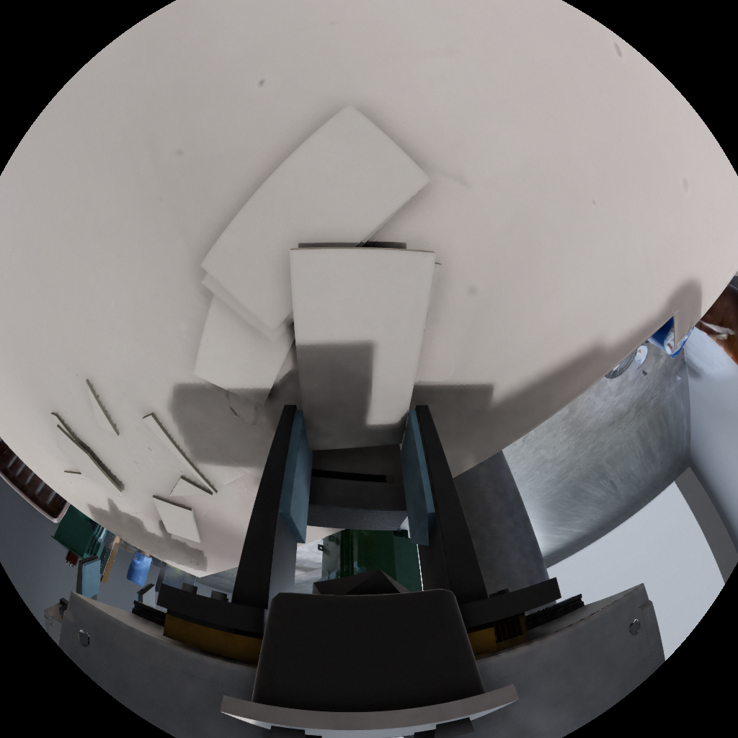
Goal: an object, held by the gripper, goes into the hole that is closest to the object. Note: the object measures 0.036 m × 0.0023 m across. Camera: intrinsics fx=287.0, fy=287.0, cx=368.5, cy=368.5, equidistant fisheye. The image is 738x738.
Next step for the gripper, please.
Tilt the object's back end 8° to the right and 3° further from the camera, pivoting on its leading end. Turn it 6° clockwise, as seen from its back end. Move the object 2 mm to the left and 5 mm nearer to the camera. Then guide it straight in.

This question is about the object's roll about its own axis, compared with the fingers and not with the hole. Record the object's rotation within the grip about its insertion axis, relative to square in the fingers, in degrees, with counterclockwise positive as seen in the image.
+6°
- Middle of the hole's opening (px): (342, 475)
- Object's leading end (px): (355, 445)
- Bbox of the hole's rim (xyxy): [296, 466, 386, 482]
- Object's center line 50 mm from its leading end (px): (360, 327)
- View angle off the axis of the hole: 35°
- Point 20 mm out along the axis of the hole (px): (349, 445)
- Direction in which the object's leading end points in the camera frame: [-0.06, 0.81, 0.58]
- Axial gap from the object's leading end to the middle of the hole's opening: 15 mm
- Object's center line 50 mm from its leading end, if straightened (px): (386, 328)
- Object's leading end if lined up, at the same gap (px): (347, 453)
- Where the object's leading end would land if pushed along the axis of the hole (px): (349, 468)
